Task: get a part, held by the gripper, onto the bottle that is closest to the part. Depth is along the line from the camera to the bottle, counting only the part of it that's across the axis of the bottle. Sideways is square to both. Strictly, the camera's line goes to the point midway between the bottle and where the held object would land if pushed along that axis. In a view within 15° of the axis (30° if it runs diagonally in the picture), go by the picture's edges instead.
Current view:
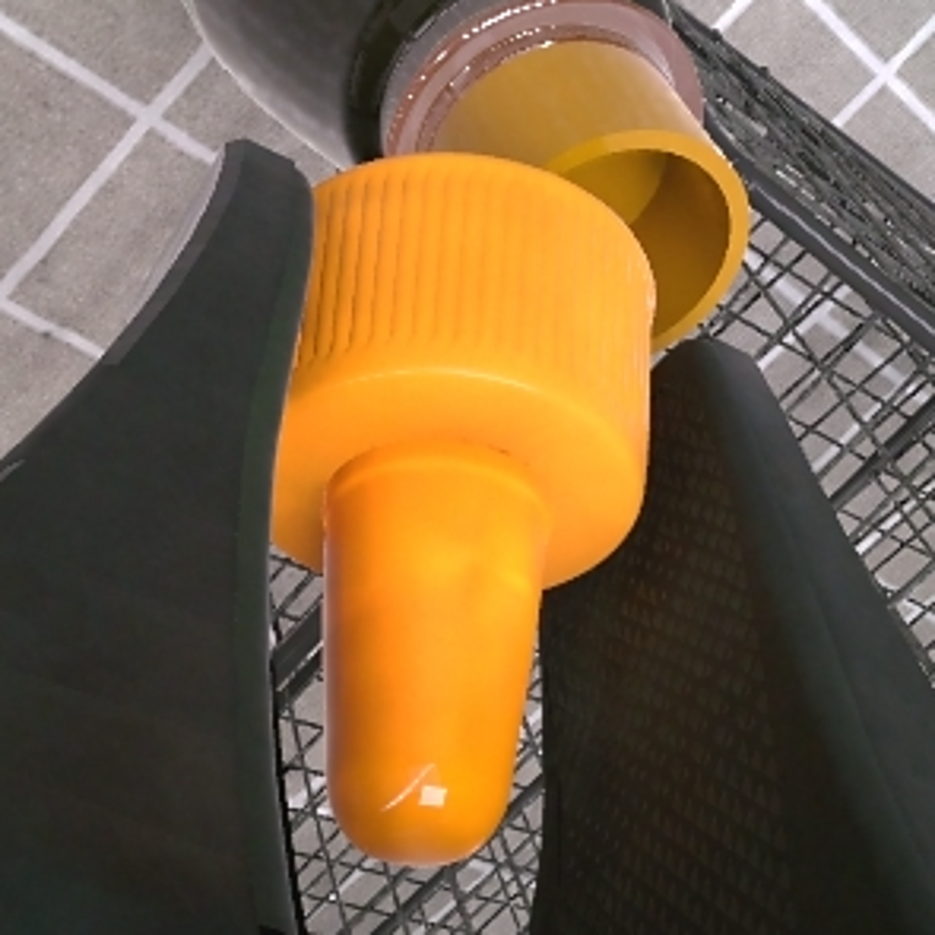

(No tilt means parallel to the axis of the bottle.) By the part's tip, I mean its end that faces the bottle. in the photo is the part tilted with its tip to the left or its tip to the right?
right

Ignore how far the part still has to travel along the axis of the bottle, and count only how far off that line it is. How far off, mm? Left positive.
13.2 mm

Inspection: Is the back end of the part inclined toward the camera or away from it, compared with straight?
The back end is inclined 2.6° away from the camera.

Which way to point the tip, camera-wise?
Away from the camera.

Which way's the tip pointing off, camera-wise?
Toward the camera.

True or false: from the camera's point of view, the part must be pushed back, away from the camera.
True
